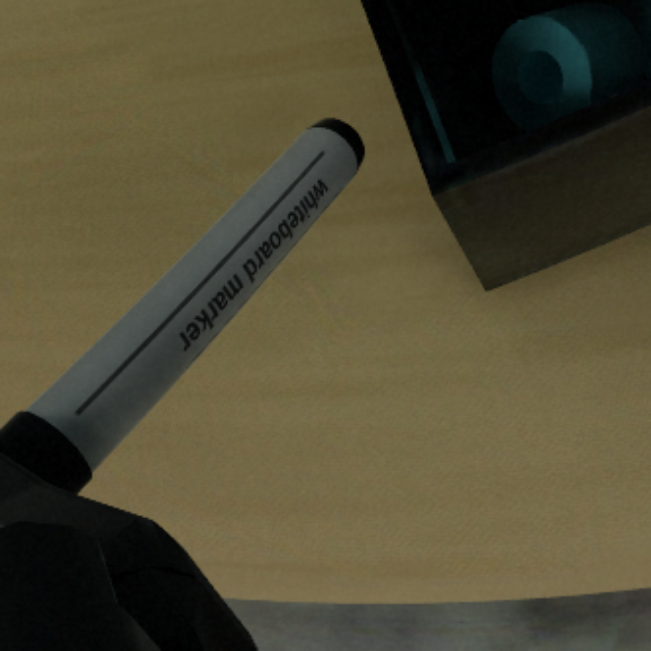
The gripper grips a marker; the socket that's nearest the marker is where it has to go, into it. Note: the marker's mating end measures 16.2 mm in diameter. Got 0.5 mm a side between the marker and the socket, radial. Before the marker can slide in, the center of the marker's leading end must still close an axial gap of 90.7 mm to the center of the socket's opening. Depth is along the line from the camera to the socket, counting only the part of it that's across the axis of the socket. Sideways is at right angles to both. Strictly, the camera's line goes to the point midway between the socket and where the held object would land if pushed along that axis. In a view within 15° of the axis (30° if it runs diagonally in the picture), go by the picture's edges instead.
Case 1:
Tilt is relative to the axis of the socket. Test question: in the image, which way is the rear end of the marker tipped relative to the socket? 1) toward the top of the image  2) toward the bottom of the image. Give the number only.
2
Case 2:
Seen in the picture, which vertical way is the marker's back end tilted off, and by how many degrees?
Down, 22°
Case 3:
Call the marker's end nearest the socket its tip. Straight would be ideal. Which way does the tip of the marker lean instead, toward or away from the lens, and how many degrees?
Away from the lens, 8°
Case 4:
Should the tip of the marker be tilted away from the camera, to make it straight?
No
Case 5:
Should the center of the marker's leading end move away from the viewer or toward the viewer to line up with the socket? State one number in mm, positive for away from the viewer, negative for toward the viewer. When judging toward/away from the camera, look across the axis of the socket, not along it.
3
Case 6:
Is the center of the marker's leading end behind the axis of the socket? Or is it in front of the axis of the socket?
In front
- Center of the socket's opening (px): (539, 77)
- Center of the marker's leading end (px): (339, 141)
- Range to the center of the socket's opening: 29.8 cm
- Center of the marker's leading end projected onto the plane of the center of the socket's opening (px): (545, 71)
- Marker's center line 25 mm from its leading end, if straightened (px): (260, 166)
